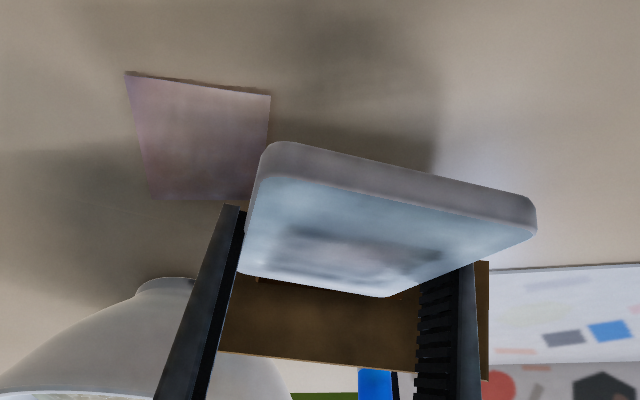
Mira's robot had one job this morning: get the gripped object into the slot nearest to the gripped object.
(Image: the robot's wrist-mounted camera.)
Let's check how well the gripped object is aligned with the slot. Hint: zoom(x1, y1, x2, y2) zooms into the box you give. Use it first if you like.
zoom(120, 30, 450, 360)
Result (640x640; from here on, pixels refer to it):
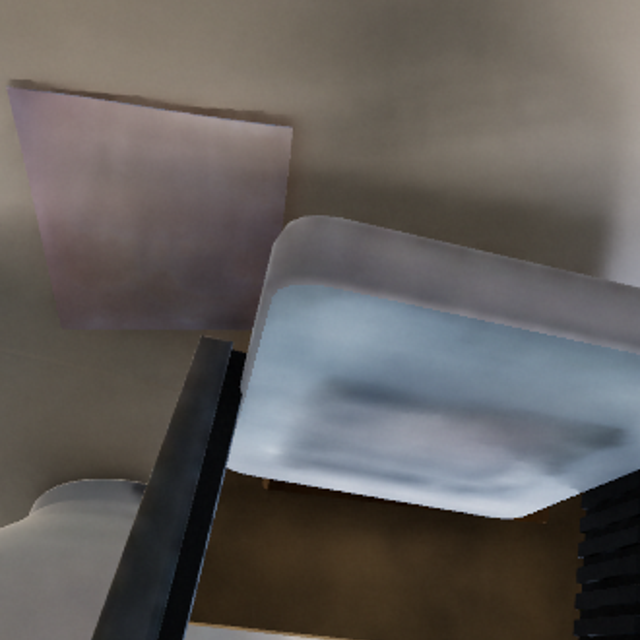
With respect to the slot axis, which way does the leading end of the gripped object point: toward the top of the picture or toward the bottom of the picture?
down
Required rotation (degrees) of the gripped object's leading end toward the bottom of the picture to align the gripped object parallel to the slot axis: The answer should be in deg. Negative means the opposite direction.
-7
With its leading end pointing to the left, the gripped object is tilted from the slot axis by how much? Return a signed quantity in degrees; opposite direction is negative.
7
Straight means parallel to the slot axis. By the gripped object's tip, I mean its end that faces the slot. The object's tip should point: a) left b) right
b
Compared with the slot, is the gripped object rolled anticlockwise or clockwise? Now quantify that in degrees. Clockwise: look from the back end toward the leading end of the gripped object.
2 deg clockwise
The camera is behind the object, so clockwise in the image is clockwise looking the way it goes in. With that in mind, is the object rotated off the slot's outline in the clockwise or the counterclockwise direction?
It's rotated off in the clockwise direction.
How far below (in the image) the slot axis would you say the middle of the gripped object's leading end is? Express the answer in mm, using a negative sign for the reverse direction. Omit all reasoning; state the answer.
-1
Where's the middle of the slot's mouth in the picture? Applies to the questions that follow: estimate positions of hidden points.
(409, 485)
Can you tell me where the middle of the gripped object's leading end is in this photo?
(374, 478)
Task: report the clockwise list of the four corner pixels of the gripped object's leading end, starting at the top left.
(238, 433), (506, 482), (504, 520), (230, 472)
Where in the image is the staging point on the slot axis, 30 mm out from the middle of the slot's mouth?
(431, 472)
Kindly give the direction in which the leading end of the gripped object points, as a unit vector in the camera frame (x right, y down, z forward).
[-0.24, 0.36, 0.90]
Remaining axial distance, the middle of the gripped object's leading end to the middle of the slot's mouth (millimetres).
Can't tell exactly from nearly end-on: about 0 to 14 mm. A look from the side would settle it.
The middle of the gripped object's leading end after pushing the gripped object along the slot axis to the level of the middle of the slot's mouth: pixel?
(370, 481)
